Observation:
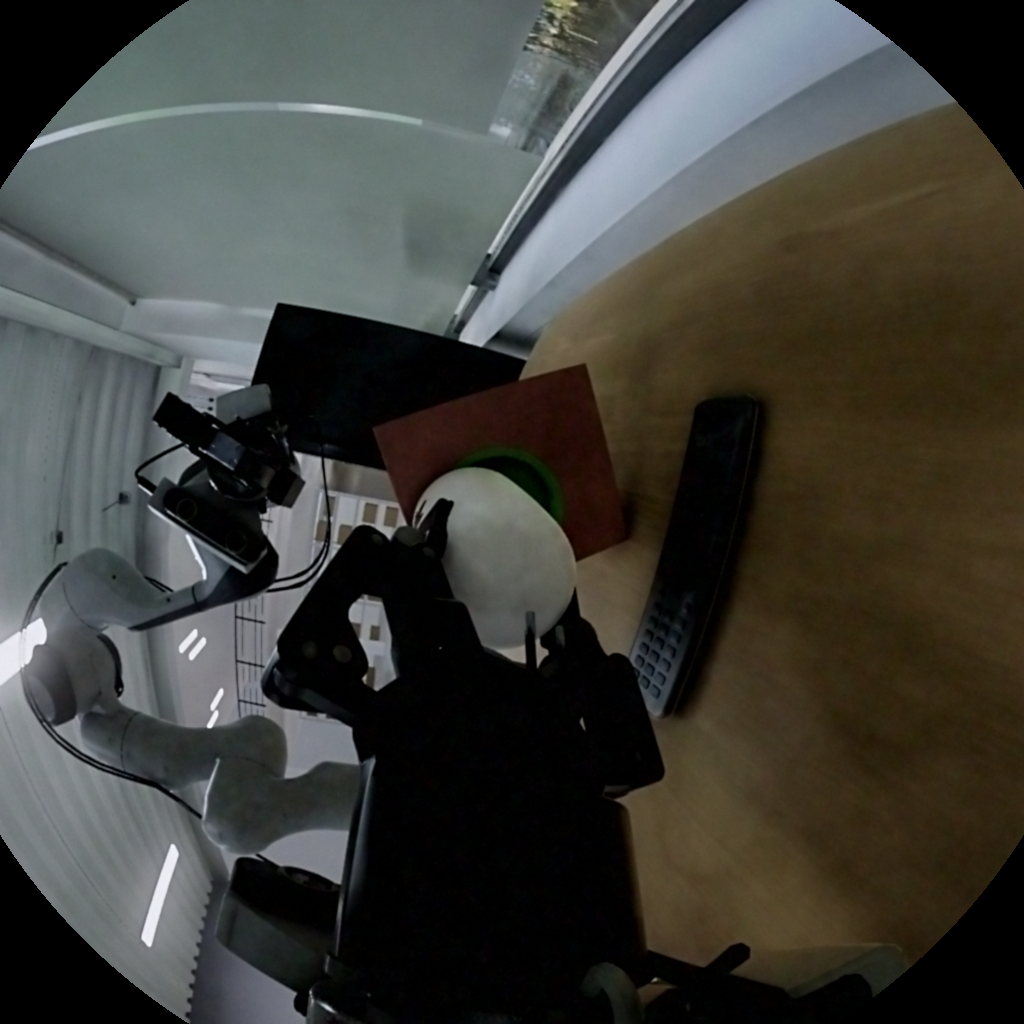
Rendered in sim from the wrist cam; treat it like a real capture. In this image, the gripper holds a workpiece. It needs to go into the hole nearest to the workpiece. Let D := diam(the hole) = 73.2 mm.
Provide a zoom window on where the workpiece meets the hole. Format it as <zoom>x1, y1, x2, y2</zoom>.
<zoom>380, 380, 660, 660</zoom>
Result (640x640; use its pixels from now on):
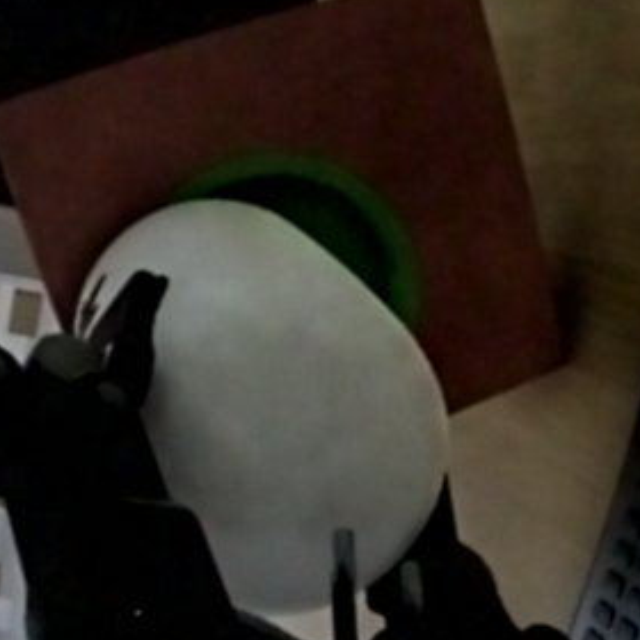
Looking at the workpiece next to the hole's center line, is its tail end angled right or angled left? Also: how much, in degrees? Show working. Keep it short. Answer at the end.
Leading end at [210, 331]
50 mm back along its center line: [243, 397]
If it were straight, that would be at [251, 387]
The difference has a component of 8.1 px left
At about 4.56 px/mm, that's 8.1 / 4.56 = 1.8 mm
Its tail end leans asin(1.8 / 50) = 2° that way, so its leading end points right
So: 2 degrees left
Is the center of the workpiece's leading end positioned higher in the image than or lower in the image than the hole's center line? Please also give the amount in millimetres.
4.1 mm lower
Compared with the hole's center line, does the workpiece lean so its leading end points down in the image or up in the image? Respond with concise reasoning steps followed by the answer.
Leading end at [210, 331]
50 mm back along its center line: [243, 397]
If it were straight, that would be at [251, 387]
The difference has a component of 9.2 px down in the image
At about 4.42 px/mm, that's 9.2 / 4.42 = 2.1 mm
Its tail end leans asin(2.1 / 50) = 2° that way, so its leading end points up in the image
So: up
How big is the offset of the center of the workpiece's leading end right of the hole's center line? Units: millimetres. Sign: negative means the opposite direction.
-18.7
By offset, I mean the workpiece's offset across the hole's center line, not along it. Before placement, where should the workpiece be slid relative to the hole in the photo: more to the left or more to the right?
It should be slid more to the right.
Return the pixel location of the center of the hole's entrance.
[275, 309]
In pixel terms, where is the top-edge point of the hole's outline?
[274, 174]
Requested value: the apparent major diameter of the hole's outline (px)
268
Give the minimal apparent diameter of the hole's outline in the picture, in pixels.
253
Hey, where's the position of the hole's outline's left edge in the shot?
[140, 317]
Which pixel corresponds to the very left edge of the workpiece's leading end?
[76, 338]
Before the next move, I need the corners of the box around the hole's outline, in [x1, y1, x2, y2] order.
[140, 174, 401, 435]
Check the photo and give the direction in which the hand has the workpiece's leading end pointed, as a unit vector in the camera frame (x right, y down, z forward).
[-0.23, -0.25, 0.94]
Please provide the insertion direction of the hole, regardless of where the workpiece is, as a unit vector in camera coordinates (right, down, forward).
[-0.27, -0.21, 0.94]
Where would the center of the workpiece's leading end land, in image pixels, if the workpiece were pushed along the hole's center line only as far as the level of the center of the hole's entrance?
[207, 328]
